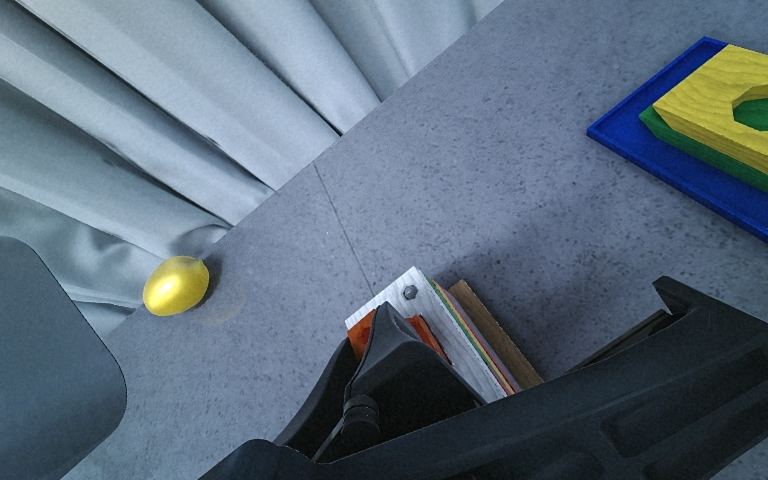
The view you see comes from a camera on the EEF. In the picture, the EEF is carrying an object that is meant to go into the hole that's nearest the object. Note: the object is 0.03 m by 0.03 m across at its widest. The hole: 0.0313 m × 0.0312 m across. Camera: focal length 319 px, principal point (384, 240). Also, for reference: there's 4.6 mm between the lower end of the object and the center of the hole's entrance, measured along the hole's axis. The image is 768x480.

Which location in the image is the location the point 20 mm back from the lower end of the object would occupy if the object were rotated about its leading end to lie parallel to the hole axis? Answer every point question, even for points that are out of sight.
(397, 354)
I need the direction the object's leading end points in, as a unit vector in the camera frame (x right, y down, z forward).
[0.57, 0.50, 0.65]
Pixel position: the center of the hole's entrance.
(412, 354)
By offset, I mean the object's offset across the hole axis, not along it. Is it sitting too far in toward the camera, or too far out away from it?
Too far in toward the camera
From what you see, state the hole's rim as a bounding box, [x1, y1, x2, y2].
[376, 312, 453, 400]
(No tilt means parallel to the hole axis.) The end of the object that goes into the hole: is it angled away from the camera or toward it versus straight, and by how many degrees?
Toward the camera, 9°
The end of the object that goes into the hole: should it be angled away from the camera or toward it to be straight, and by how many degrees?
Away from the camera, 9°
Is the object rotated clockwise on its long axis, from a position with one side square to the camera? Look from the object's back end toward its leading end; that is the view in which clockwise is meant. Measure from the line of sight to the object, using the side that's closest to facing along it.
yes
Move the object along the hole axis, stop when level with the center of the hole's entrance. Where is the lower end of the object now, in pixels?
(417, 359)
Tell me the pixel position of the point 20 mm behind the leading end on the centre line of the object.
(392, 347)
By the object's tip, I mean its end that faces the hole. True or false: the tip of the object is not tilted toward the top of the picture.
True
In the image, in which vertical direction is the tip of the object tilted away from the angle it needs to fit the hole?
Down
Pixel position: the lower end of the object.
(414, 358)
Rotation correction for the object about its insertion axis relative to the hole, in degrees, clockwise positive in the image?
+2
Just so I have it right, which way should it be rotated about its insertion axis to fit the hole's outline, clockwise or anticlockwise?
Clockwise
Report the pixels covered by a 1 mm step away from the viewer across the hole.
1.7
